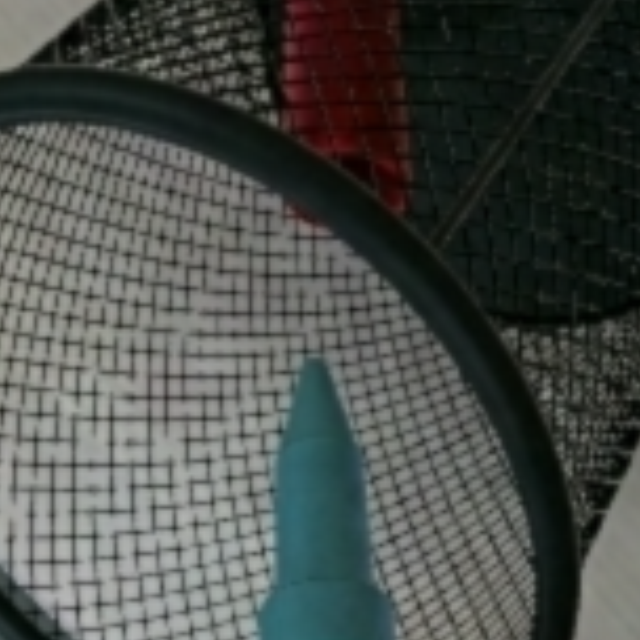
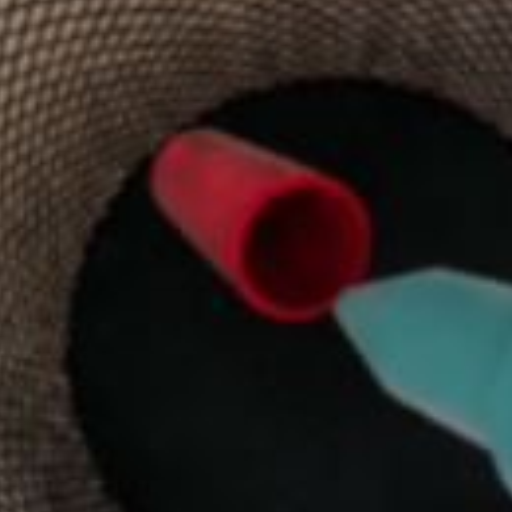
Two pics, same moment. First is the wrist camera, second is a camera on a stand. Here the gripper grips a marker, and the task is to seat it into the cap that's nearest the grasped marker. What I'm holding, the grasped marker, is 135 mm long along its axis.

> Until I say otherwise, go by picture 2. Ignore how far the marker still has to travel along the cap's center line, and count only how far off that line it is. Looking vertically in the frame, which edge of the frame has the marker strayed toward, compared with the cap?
The top edge
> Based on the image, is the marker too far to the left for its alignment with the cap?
Yes
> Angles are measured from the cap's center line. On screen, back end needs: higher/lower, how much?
Lower, 6.0°
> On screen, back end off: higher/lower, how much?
Higher, 6.0°
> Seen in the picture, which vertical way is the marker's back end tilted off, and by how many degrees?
Up, 6.0°
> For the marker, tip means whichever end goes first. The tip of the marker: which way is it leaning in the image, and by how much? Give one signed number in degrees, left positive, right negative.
4.1°
